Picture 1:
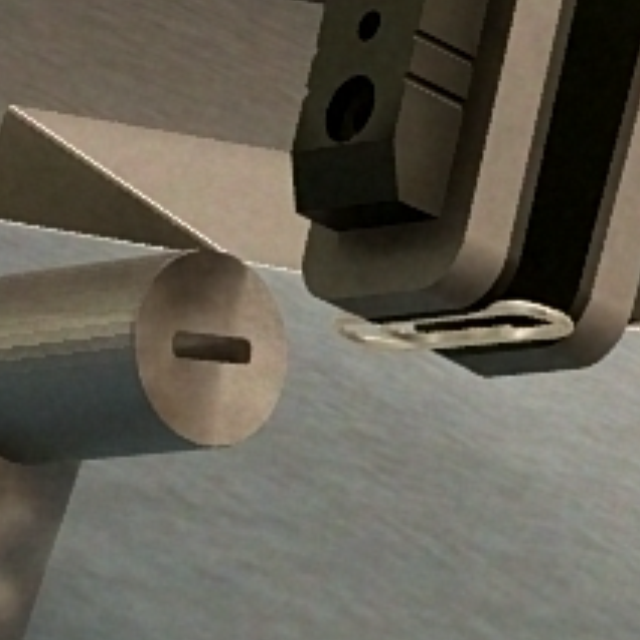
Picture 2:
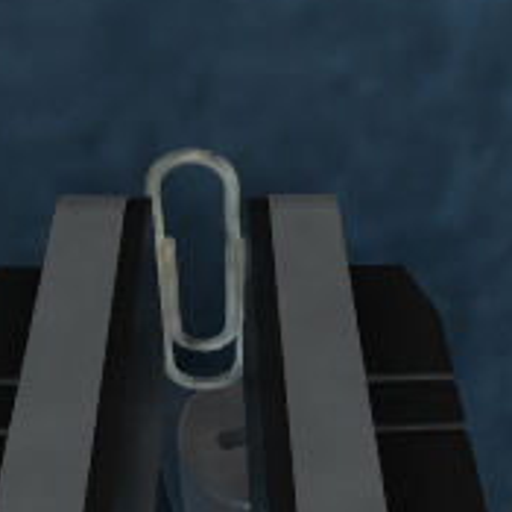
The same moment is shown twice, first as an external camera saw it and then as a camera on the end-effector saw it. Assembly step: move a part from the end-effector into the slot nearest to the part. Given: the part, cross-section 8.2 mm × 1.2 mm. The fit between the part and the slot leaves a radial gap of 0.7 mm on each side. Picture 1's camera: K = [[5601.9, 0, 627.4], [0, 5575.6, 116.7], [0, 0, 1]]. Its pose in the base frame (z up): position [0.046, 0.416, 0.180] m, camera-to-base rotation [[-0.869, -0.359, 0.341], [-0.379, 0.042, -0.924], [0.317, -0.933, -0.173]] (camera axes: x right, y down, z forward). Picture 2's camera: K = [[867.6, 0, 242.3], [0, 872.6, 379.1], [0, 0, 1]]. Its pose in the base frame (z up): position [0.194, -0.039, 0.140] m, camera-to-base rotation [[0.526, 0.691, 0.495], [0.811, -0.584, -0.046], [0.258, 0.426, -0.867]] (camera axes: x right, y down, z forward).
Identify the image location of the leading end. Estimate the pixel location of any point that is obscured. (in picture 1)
(345, 335)
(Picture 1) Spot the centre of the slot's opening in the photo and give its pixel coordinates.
(212, 347)
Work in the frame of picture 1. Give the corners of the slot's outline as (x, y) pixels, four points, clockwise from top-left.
(172, 330), (251, 338), (251, 365), (171, 357)
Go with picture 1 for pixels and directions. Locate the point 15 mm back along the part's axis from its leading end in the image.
(454, 324)
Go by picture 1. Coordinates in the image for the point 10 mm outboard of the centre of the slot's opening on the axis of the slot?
(283, 340)
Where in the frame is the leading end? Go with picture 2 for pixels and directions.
(205, 387)
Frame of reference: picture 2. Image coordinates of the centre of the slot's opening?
(259, 432)
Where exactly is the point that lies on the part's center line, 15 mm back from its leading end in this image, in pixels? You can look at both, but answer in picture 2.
(202, 280)
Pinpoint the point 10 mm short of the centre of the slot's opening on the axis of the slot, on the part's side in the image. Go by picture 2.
(260, 377)
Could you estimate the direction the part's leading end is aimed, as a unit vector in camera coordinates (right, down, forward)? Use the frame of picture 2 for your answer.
[-0.01, 0.61, 0.79]
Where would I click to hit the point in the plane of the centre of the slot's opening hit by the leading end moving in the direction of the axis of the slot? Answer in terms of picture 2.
(209, 451)
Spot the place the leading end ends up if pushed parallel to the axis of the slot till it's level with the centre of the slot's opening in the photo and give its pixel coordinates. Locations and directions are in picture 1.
(261, 345)
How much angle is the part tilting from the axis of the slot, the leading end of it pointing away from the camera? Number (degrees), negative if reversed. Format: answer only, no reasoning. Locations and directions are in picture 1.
1
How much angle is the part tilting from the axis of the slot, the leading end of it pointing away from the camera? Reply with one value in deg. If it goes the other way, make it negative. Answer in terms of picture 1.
1
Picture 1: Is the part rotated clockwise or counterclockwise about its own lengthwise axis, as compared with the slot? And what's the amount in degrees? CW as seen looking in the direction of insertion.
15° clockwise
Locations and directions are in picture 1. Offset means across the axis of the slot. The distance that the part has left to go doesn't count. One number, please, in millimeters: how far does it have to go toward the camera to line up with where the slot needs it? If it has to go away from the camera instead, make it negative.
+6 mm
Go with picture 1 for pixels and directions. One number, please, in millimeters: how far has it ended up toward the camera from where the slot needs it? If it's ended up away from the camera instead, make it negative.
-6 mm
